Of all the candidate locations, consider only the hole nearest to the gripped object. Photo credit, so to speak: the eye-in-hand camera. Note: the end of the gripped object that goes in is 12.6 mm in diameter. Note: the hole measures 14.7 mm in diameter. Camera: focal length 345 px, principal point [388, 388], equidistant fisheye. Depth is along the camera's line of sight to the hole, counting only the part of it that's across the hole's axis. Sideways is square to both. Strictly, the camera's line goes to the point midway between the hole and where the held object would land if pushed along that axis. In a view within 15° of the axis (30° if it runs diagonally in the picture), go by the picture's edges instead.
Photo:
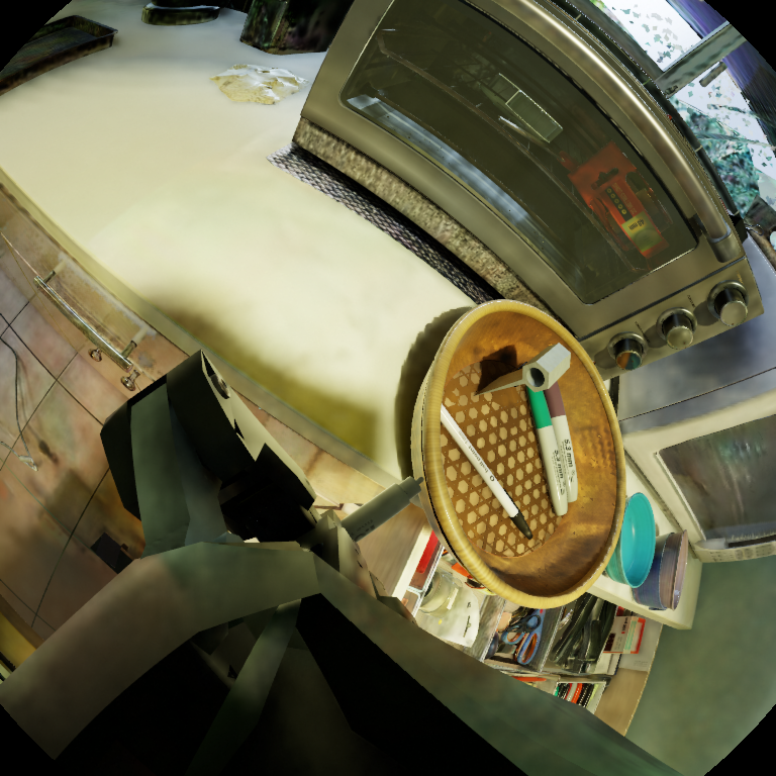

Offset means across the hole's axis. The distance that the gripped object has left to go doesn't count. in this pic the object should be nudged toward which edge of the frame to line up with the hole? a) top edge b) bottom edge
a
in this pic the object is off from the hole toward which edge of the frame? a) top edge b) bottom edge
b
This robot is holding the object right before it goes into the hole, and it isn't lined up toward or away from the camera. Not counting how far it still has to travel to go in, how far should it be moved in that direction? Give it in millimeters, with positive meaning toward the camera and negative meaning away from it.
-2 mm
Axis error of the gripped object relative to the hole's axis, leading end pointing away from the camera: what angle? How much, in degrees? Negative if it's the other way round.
-8.4
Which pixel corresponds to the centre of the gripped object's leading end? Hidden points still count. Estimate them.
[423, 477]
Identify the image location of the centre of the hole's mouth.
[535, 377]
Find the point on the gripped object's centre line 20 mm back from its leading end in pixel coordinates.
[390, 501]
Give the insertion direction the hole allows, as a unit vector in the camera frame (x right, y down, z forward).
[0.74, -0.40, 0.54]
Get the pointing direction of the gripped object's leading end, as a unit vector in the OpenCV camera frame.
[0.79, -0.45, 0.41]
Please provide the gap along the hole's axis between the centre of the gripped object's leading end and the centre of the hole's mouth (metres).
0.120
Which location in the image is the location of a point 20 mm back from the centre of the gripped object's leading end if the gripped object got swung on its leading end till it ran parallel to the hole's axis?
[392, 501]
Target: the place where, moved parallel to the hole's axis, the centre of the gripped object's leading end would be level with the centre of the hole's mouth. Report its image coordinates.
[540, 379]
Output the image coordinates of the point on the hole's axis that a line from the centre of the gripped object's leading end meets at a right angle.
[417, 473]
